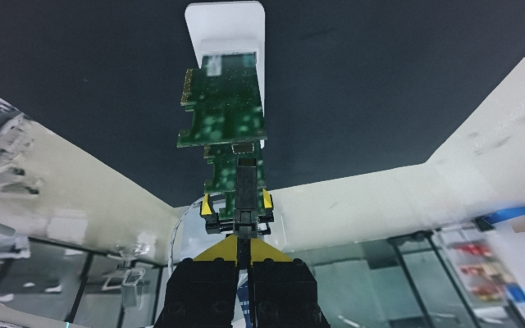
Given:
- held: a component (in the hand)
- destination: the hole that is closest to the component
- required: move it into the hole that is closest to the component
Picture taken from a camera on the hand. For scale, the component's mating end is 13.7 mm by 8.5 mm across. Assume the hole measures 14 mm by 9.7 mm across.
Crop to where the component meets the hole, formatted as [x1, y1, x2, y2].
[190, 110, 320, 240]
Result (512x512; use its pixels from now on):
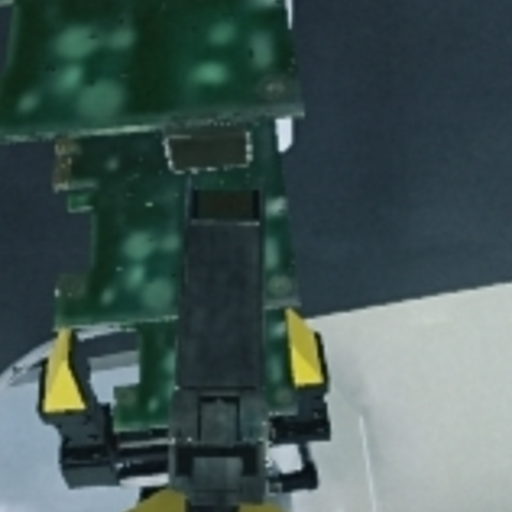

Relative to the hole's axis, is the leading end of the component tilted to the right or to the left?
Right

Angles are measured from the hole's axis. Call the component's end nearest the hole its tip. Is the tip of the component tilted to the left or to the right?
The tip is tilted to the right.

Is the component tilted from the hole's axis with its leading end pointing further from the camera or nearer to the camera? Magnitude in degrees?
0 degrees

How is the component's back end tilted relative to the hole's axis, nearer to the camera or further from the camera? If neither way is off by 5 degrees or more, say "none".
none

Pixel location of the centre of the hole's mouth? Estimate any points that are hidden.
(208, 151)

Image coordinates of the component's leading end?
(226, 185)

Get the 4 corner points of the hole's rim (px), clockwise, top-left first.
(166, 138), (245, 131), (248, 164), (173, 171)

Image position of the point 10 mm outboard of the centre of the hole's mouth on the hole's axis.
(211, 195)

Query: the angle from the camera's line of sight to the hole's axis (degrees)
51

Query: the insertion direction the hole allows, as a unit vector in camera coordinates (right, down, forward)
[-0.10, -0.82, 0.56]

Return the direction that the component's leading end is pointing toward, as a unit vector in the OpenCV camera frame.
[-0.02, -0.83, 0.56]

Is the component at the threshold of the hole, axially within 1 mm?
No

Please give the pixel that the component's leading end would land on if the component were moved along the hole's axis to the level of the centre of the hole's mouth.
(223, 151)

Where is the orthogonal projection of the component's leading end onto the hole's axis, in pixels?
(211, 186)
